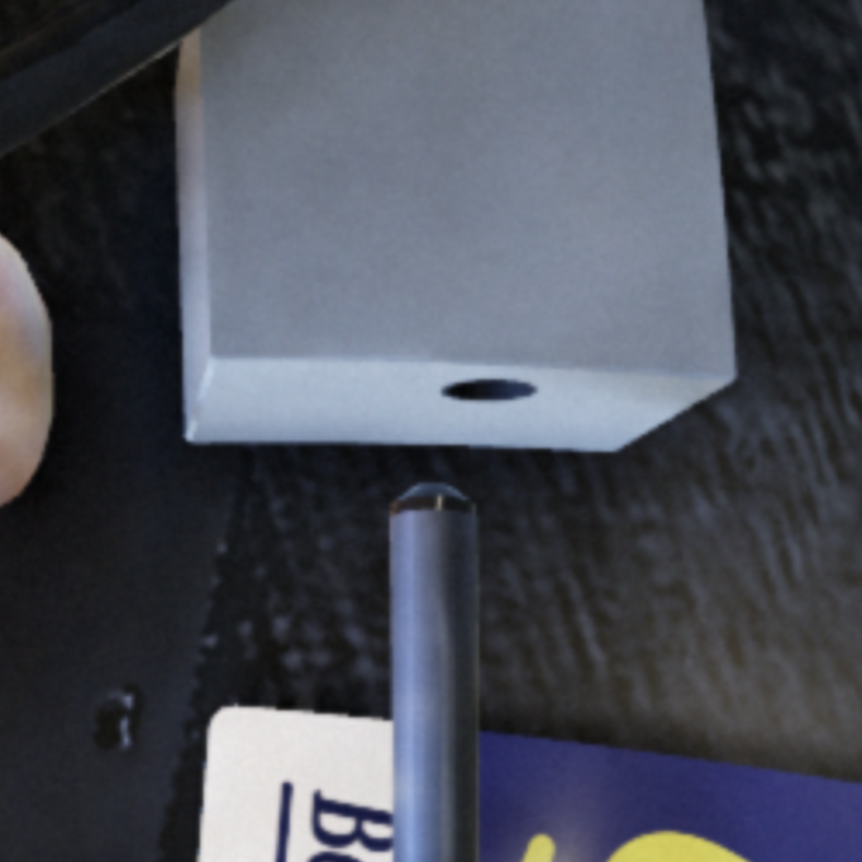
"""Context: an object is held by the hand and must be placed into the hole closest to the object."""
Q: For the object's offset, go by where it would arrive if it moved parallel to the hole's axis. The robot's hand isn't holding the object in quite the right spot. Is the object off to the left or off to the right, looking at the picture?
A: It's off to the left.
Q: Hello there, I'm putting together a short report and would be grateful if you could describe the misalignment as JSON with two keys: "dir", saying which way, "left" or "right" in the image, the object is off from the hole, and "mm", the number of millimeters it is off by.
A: {"dir": "left", "mm": 6.1}
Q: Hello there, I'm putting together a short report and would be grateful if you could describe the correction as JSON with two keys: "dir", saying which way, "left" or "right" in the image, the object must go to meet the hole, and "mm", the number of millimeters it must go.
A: {"dir": "right", "mm": 6.1}
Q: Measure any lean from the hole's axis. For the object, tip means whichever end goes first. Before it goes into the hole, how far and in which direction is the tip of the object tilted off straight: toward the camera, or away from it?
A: 5° away from the camera
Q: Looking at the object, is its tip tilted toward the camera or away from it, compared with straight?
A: away
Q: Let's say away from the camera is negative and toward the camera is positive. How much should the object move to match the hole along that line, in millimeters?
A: -15.2 mm
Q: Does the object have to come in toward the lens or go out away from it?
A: out
